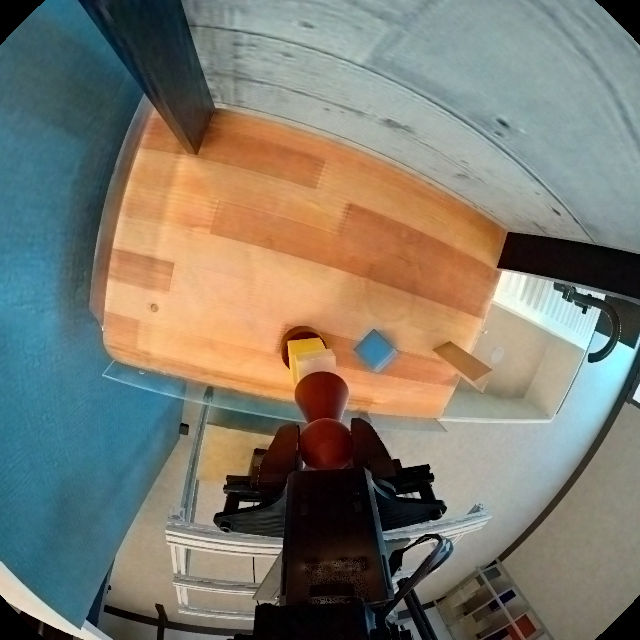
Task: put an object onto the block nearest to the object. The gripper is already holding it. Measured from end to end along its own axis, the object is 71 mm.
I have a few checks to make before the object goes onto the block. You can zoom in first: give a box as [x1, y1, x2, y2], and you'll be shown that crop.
[250, 290, 450, 490]
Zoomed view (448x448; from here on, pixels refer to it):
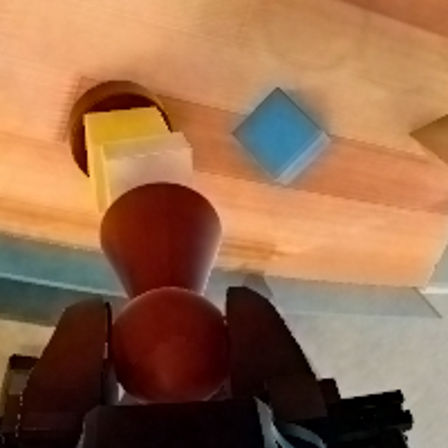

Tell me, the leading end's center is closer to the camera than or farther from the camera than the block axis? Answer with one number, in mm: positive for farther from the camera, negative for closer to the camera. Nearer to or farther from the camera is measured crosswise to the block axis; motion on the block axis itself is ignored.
8.6

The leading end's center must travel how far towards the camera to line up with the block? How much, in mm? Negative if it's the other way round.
8.6

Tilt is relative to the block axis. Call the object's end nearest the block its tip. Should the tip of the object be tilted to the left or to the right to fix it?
The tip should be tilted to the left.

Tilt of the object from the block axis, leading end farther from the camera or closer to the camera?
farther

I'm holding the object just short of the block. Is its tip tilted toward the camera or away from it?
Away from the camera.

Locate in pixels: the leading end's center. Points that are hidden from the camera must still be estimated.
(160, 233)

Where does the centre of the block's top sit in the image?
(152, 192)

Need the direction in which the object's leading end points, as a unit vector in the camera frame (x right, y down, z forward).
[-0.03, -0.30, 0.95]

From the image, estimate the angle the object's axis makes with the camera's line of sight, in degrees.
32°

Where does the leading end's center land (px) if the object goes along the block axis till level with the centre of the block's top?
(153, 215)

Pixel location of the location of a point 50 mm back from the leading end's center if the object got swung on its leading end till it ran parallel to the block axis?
(200, 334)

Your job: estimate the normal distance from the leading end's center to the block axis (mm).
8.9 mm
